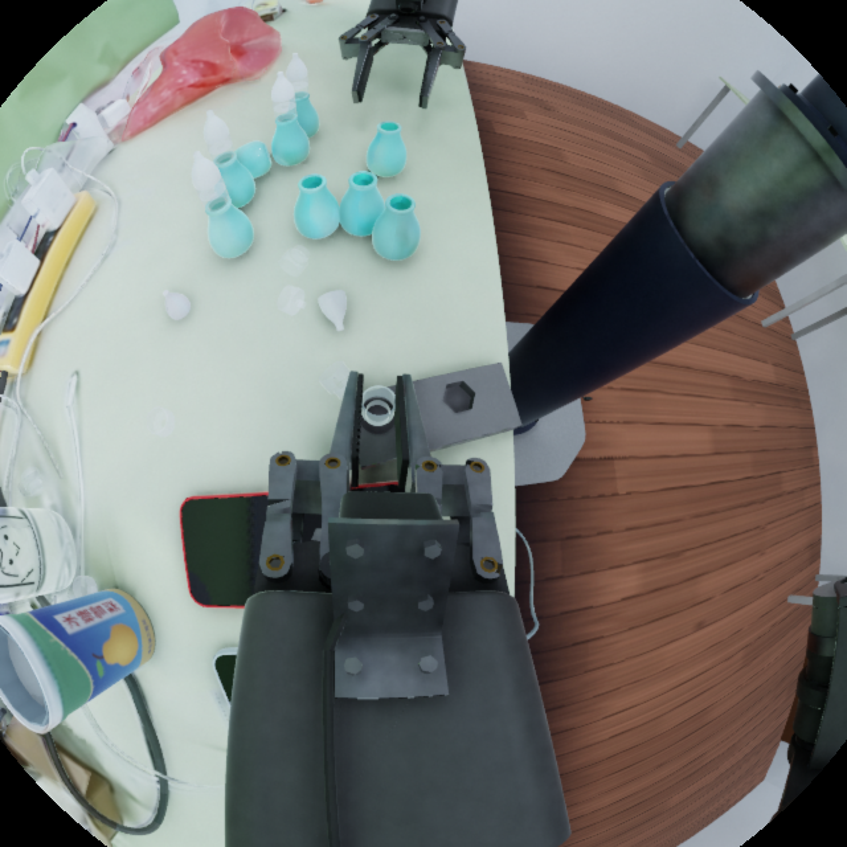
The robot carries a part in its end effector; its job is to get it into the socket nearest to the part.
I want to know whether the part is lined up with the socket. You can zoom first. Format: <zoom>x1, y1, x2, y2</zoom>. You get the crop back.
<zoom>310, 340, 450, 480</zoom>
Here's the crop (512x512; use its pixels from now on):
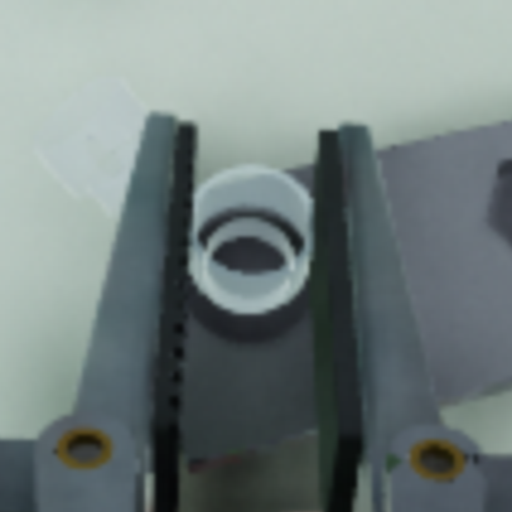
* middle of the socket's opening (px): [248, 277]
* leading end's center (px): [247, 275]
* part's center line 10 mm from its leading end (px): [250, 246]
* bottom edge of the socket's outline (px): [246, 344]
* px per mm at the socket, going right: 6.1
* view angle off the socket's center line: 13 degrees
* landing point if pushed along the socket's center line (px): [247, 278]
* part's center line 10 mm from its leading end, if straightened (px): [248, 260]
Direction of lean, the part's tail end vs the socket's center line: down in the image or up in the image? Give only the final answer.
up
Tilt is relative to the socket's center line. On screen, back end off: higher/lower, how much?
Higher, 13°
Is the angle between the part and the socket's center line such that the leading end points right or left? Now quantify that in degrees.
1 degree left
